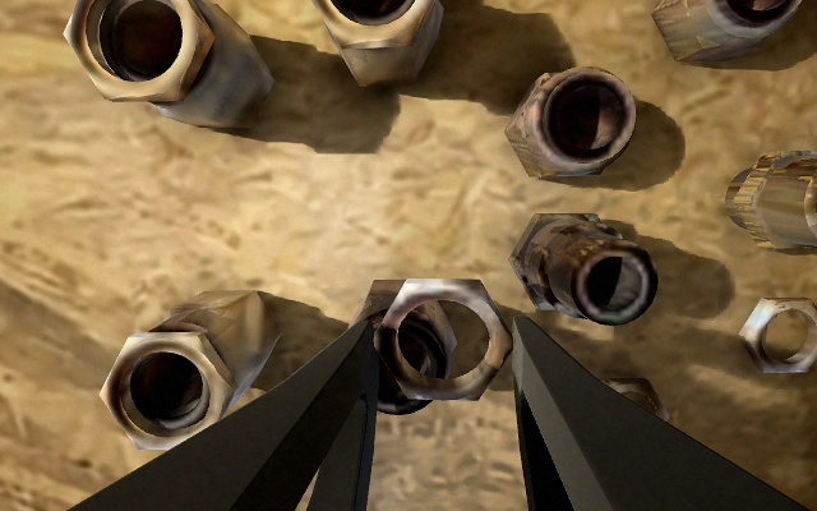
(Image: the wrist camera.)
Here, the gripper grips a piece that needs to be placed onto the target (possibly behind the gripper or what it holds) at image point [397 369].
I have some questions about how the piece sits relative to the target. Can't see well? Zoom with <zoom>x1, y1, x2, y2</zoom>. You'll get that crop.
<zoom>290, 160, 610, 480</zoom>
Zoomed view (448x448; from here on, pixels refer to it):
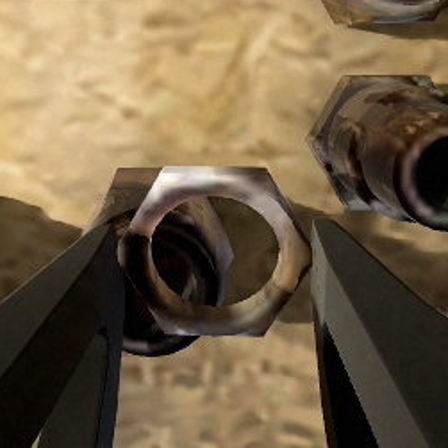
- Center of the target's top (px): (151,293)
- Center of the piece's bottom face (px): (214,247)
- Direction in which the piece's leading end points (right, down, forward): [0.08, -0.26, 0.96]
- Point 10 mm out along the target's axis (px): (150,316)
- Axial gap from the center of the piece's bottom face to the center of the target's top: 6.4 mm
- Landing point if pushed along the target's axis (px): (211,236)
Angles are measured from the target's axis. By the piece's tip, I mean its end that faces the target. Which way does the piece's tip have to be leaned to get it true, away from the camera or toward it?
Away
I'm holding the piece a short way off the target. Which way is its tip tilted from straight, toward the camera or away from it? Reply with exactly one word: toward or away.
toward
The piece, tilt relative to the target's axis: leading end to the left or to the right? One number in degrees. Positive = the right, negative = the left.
6
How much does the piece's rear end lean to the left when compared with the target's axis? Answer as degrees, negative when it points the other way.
6
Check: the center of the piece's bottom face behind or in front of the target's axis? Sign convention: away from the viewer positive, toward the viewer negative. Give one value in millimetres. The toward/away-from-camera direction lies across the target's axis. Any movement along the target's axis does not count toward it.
-8.3
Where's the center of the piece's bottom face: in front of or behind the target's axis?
In front
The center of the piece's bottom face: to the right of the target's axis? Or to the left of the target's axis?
Right
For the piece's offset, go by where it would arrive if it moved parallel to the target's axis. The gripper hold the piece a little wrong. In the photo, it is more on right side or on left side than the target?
Right side
